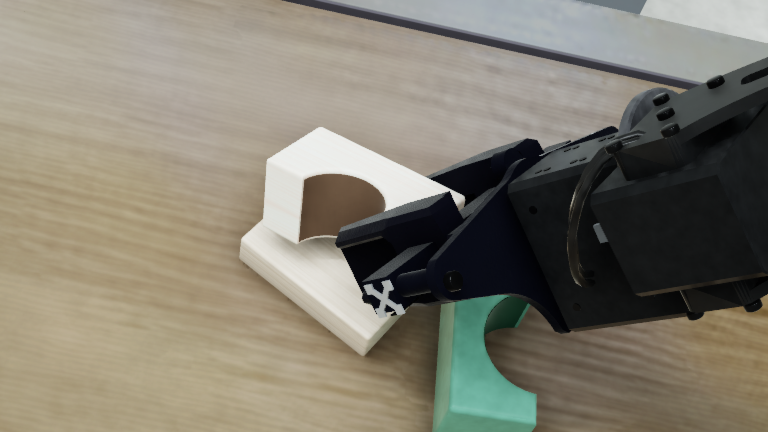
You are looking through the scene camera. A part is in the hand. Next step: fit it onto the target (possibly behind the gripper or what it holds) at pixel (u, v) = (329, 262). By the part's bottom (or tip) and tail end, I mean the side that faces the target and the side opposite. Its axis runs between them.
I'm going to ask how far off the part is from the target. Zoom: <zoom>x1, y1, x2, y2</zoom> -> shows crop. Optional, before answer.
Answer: <zoom>130, 32, 530, 432</zoom>
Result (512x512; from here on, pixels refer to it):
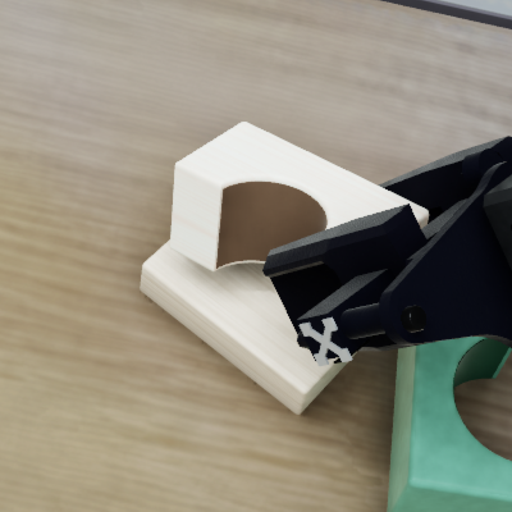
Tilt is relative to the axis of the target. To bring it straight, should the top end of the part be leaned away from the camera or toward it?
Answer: Lean it 18 degrees toward the camera.
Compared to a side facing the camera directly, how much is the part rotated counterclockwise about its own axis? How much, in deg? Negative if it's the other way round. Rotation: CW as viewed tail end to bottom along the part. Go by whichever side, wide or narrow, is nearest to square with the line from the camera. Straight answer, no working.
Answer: -31
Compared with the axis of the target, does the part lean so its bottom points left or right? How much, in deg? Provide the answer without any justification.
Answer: Right, 6°
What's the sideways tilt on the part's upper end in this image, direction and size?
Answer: Left, 6°
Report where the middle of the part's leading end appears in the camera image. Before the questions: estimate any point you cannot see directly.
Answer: (291, 273)
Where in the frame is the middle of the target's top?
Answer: (254, 295)
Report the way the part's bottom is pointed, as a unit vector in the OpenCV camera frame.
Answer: [-0.12, 0.80, 0.59]
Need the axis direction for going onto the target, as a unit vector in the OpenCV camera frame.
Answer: [-0.17, 0.55, 0.82]
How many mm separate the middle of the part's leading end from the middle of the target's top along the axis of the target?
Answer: 13 mm
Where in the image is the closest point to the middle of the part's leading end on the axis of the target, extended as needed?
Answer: (261, 270)
